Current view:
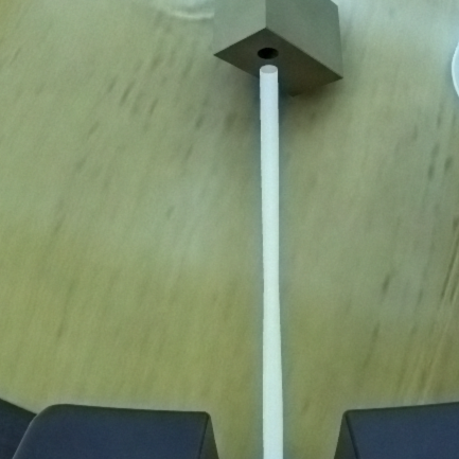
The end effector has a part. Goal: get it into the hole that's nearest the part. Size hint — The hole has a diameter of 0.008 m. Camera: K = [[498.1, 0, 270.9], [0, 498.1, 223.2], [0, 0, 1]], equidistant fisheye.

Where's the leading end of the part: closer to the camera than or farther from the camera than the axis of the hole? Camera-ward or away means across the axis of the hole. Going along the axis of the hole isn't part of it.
farther
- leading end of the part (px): [268, 69]
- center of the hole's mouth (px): [268, 53]
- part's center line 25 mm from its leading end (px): [269, 130]
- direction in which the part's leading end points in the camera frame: [-0.01, -0.98, 0.22]
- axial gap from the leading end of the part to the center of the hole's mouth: 5.0 mm
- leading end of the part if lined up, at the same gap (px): [268, 64]
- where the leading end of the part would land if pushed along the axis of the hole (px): [268, 58]
